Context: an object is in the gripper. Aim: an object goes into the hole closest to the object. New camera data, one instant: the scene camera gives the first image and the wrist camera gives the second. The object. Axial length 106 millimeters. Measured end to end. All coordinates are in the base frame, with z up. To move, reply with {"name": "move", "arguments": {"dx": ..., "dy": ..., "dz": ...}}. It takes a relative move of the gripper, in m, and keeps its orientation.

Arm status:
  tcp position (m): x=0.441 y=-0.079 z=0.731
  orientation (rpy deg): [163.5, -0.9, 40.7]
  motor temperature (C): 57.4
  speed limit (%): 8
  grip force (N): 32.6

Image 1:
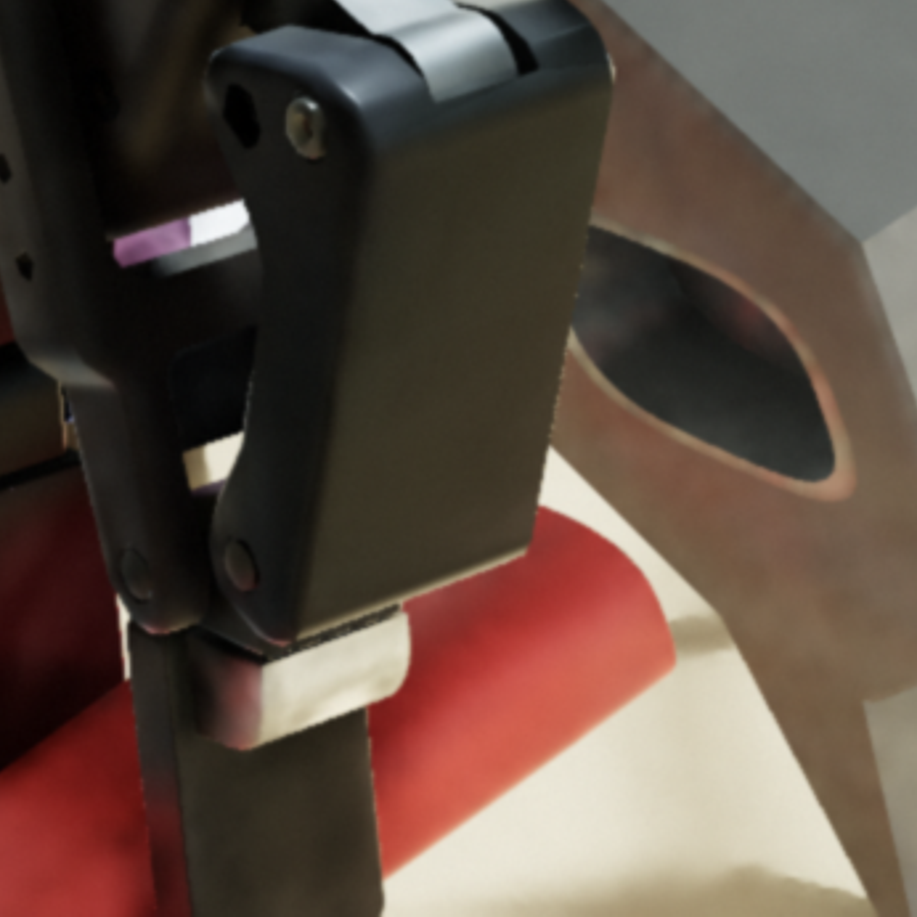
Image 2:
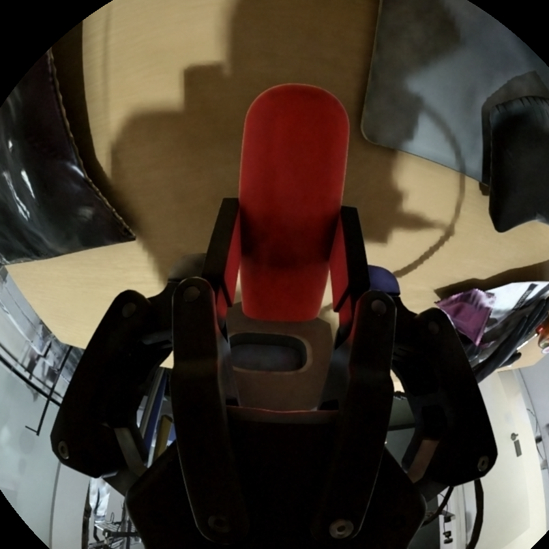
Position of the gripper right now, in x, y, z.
x=0.441 y=-0.079 z=0.731
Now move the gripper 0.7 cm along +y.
{"name": "move", "arguments": {"dx": 0.000, "dy": 0.007, "dz": 0.000}}
